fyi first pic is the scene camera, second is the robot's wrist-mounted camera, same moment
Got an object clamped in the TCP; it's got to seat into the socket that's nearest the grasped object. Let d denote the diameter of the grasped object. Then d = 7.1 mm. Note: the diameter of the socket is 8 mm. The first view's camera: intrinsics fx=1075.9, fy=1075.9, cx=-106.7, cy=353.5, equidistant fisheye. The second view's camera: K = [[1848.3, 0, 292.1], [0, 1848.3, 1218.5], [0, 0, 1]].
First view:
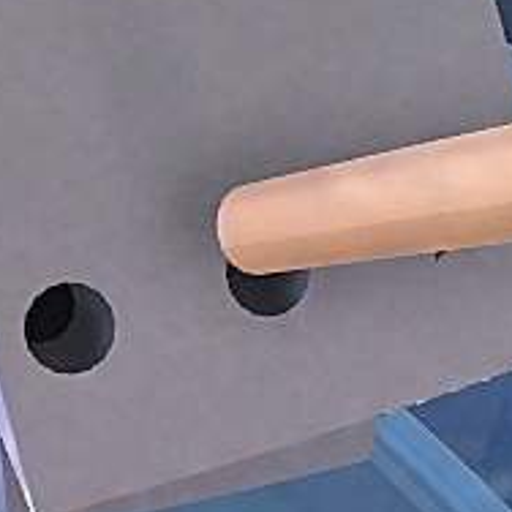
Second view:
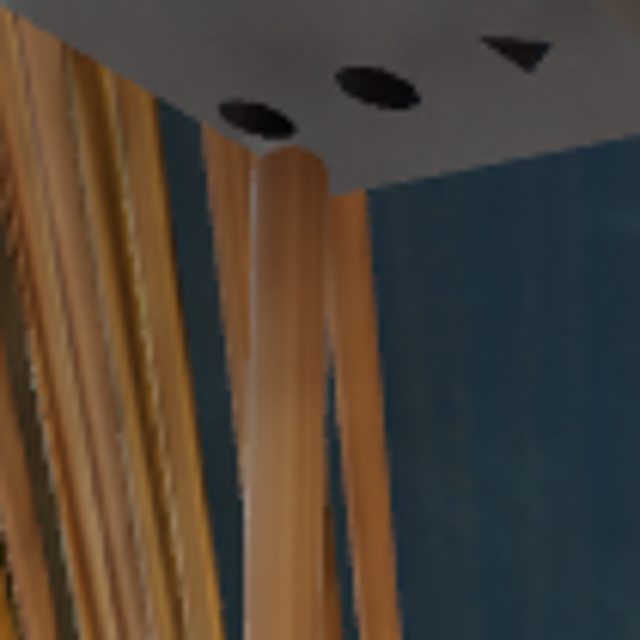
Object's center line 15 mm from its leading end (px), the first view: (380,206)
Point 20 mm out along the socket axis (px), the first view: (357,286)

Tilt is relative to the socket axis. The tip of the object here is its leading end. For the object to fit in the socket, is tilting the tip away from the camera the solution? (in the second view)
No

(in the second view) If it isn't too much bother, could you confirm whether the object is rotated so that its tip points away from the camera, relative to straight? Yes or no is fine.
Yes
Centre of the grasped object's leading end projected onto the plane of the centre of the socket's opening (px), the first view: (218,228)

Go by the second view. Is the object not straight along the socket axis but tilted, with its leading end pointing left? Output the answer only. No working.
Yes

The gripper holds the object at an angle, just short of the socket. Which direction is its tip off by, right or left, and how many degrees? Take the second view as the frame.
Left, 11 degrees
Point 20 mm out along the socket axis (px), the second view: (325,313)
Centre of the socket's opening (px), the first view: (268,271)

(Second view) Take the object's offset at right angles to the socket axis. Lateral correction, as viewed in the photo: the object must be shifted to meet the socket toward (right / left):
Right
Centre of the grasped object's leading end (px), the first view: (248,230)
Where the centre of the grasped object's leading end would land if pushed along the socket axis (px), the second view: (313,70)
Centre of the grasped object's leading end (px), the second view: (291,170)
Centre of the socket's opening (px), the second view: (377,88)

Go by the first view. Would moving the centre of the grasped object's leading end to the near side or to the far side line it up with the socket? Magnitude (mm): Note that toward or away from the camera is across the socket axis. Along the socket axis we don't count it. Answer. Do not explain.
5 mm to the far side

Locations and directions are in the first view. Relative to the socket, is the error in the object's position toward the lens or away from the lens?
Toward the lens

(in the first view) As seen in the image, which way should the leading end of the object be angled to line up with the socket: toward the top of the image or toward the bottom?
top

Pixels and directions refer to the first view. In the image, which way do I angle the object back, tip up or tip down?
Tip up
